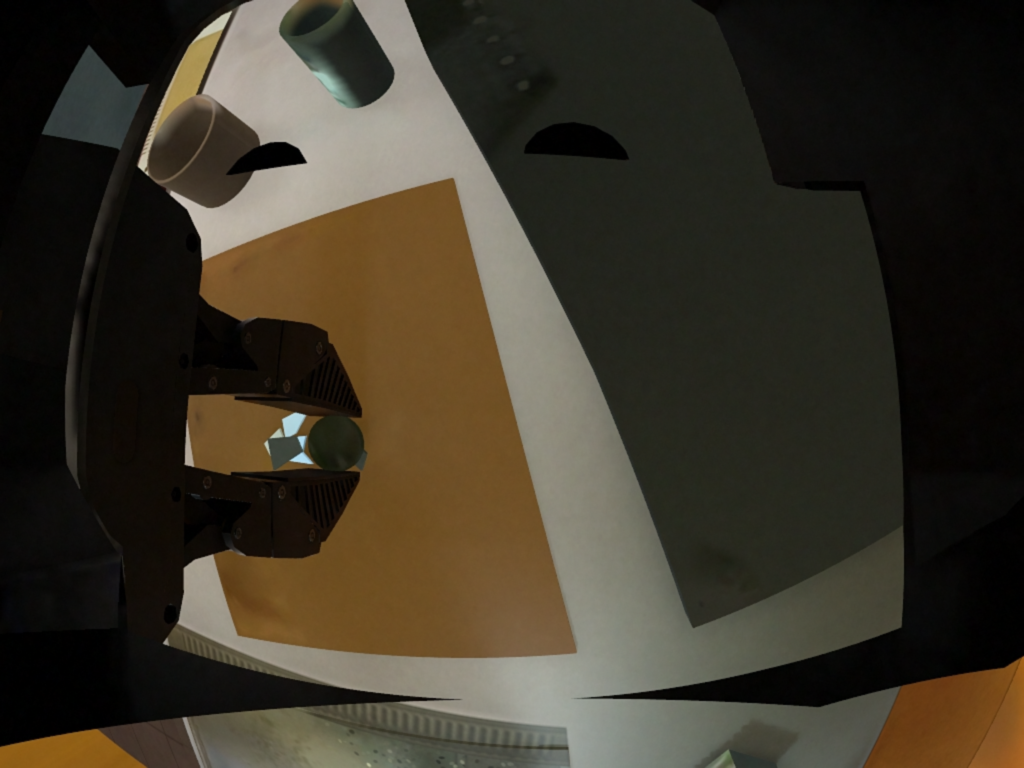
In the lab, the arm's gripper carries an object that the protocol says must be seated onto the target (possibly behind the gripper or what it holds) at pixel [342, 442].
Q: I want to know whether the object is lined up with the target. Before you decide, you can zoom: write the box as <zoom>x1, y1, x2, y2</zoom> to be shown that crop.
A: <zoom>300, 390, 400, 490</zoom>
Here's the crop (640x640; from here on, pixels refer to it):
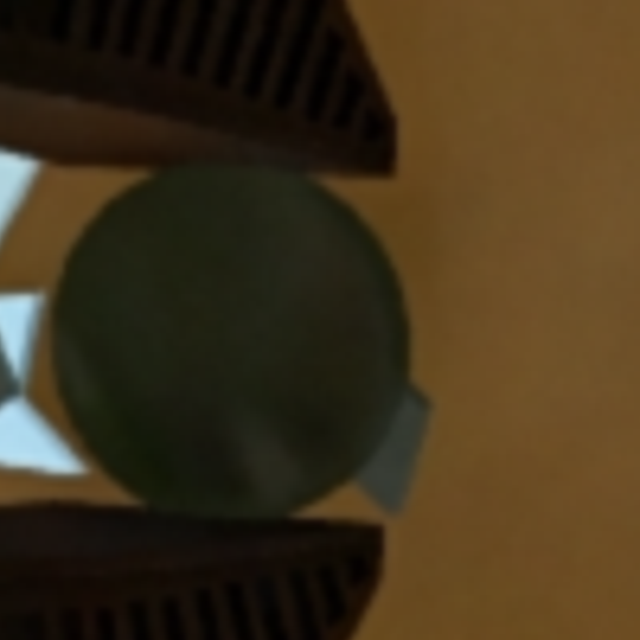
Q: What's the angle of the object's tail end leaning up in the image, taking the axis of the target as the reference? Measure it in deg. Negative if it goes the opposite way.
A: -2
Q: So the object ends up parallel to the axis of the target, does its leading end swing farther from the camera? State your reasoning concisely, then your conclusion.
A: If it were straight, the object would be seen about 30° from end-on
It's seen about 19° from end-on
Its tail end leans 30 - 19 = 11° closer to the camera, so its leading end points farther from the camera
So: No
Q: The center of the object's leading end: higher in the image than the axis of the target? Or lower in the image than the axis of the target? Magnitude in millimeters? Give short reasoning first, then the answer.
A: Leading end at [243, 338], target at [271, 333]
Gap along the axis ≈ 4.9 mm
Pushed straight on, it lands at [275, 332]
Its miss has a component of 0.7 px up in the image
Scale that way ≈ 13.51 px/mm
Offset = 0.7 / 13.51 = 0.1 mm
So: 0.1 mm higher
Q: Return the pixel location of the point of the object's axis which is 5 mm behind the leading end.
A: [222, 344]
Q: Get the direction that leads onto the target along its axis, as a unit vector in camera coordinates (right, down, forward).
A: [0.13, 0.02, 0.99]
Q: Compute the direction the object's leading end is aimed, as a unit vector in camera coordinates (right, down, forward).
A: [-0.06, 0.03, 1.00]
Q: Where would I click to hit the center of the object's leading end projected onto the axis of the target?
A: [239, 339]
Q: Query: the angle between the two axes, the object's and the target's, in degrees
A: 11
